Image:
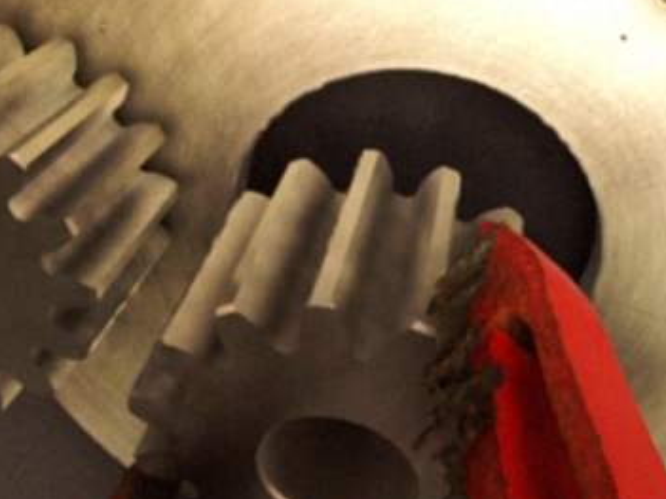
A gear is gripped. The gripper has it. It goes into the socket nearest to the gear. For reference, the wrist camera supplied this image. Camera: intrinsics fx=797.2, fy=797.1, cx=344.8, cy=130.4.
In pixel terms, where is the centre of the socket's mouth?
(409, 246)
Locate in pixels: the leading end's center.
(379, 300)
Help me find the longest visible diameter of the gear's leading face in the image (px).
349 px
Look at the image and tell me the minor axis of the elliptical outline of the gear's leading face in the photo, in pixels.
266 px
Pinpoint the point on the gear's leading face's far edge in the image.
(354, 417)
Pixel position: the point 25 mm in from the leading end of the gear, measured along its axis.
(336, 474)
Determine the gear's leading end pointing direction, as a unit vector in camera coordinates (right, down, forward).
[0.20, -0.48, 0.86]
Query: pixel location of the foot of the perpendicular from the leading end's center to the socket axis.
(397, 304)
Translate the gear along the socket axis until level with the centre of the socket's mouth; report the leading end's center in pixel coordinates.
(393, 242)
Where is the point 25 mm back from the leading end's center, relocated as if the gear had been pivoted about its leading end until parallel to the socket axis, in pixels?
(341, 459)
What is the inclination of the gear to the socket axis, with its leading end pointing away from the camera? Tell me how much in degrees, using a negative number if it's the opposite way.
-5
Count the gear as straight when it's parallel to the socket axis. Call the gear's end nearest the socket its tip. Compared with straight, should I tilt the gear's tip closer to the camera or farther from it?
Farther from the camera.
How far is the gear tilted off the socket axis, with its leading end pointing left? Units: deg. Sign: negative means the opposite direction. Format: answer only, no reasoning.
0
